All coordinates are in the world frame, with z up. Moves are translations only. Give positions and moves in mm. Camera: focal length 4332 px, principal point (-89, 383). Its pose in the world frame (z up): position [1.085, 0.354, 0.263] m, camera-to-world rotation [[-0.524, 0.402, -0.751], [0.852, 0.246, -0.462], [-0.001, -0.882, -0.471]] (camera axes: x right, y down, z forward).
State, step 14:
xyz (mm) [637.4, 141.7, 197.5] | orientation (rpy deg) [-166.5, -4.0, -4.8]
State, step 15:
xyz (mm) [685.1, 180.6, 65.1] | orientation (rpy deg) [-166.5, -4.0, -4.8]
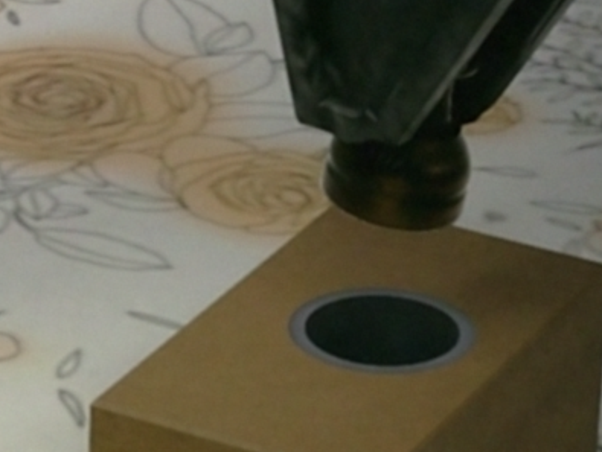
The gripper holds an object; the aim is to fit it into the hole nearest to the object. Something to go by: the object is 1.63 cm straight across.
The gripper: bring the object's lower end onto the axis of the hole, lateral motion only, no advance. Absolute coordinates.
[685.2, 180.5, 65.1]
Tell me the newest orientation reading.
[-166.5, -4.0, -4.8]
